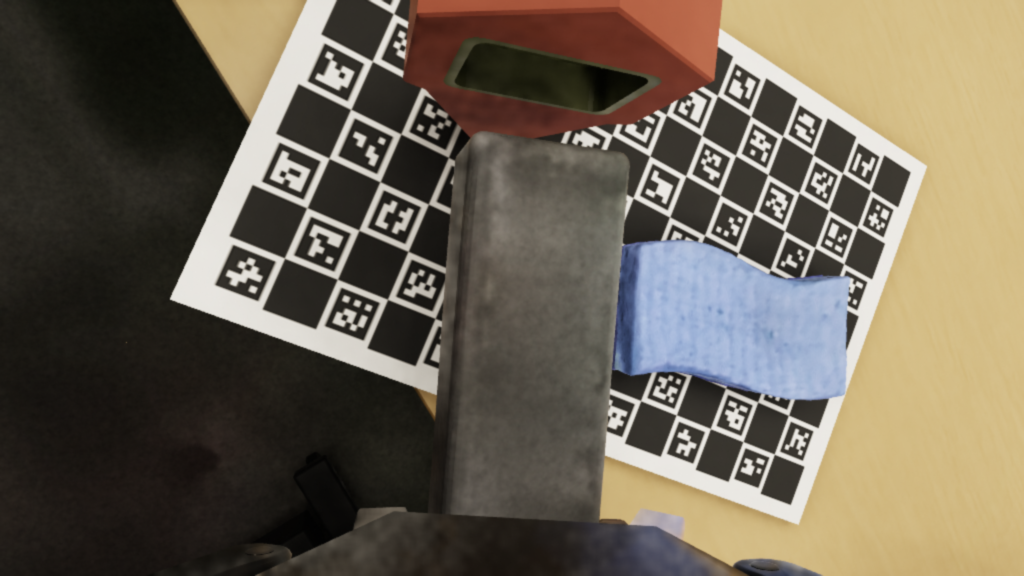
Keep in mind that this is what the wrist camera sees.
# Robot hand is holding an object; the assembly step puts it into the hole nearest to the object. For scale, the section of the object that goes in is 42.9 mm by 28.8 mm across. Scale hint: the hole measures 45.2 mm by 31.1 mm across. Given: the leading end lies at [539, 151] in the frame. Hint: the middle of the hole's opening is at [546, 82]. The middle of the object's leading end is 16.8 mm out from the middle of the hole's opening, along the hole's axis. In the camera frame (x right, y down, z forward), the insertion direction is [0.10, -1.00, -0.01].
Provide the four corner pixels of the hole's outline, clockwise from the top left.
[474, 39], [653, 79], [600, 113], [452, 84]
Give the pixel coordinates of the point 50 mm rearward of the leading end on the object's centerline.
[523, 333]
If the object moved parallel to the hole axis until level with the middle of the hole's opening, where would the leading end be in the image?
[545, 89]
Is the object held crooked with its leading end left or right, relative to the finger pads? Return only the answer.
right
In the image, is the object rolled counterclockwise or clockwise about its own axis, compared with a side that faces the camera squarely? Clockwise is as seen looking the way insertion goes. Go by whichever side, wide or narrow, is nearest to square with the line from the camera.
clockwise
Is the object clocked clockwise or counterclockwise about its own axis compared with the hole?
counterclockwise
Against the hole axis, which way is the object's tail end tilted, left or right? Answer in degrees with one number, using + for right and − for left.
1
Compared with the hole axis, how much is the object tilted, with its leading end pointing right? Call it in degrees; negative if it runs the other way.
-1
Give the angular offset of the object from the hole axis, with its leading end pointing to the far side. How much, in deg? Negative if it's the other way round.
0
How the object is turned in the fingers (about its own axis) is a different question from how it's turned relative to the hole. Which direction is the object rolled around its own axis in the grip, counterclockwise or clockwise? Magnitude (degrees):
clockwise, 14°
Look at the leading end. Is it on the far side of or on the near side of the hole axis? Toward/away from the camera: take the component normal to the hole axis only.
far side
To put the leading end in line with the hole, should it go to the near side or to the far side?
near side
